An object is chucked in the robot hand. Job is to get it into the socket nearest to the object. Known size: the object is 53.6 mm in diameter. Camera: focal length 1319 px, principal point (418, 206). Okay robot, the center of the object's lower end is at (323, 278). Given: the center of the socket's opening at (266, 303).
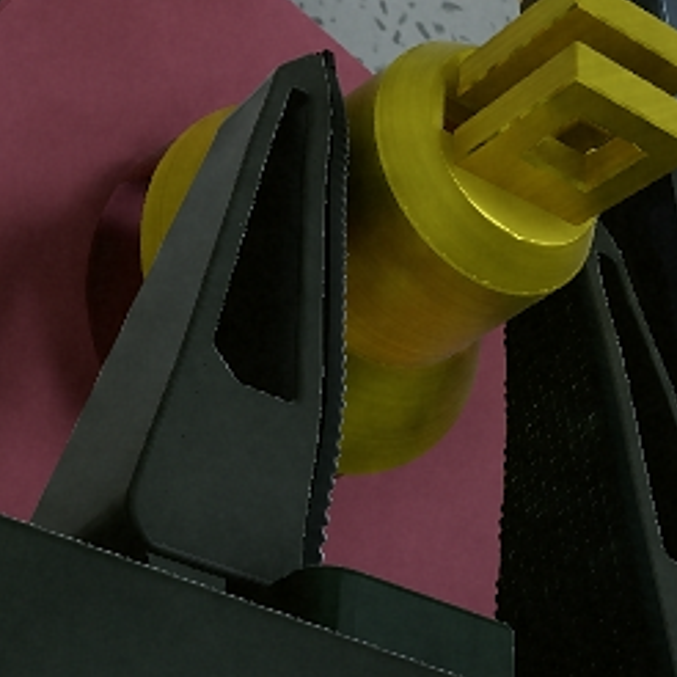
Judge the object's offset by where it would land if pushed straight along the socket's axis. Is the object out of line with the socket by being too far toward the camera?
Yes
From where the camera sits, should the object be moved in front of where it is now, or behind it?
behind
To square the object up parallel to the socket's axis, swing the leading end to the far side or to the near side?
Far side
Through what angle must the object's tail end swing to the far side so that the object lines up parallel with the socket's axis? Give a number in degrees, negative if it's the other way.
-6
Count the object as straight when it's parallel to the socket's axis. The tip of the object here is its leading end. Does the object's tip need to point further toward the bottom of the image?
No
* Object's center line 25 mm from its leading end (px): (435, 202)
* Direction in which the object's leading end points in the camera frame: [-0.59, 0.41, 0.70]
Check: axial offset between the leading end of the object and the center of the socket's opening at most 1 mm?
No
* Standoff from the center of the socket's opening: 17.2 mm
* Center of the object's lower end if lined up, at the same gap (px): (327, 274)
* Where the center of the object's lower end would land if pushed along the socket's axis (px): (262, 307)
